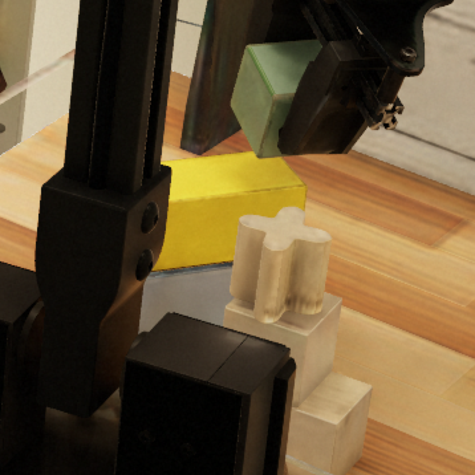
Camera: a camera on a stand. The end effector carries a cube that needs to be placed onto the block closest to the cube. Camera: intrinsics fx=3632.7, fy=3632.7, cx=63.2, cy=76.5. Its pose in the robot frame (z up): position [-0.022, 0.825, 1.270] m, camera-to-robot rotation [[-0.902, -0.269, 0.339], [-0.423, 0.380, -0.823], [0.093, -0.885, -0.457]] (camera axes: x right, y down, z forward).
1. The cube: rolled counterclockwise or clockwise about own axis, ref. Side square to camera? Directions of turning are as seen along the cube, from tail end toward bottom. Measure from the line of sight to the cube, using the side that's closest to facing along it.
counterclockwise
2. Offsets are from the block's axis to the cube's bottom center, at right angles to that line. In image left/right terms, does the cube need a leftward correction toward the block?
Yes
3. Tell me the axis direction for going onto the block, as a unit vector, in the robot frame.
[0.00, 0.00, -1.00]
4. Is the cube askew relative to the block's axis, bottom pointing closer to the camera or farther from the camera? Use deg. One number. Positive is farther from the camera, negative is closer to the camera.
13
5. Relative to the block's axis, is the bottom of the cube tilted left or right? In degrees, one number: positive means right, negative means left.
-6
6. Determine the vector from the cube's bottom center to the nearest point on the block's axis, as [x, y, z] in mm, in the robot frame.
[19.8, 6.6, 0.0]
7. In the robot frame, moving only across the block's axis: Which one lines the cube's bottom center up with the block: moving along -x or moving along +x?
+x
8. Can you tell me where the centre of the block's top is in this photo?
(214,174)
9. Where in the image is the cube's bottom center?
(281,129)
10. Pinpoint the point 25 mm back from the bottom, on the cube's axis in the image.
(296,76)
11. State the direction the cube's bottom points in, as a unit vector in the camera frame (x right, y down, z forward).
[-0.17, 0.74, 0.64]
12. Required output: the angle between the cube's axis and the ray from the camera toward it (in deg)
50 degrees
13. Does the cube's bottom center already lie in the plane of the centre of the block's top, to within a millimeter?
no
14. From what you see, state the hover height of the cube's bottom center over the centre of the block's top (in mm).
21.2 mm
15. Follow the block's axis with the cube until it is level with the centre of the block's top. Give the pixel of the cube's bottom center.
(273,183)
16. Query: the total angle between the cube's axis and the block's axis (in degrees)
14 degrees
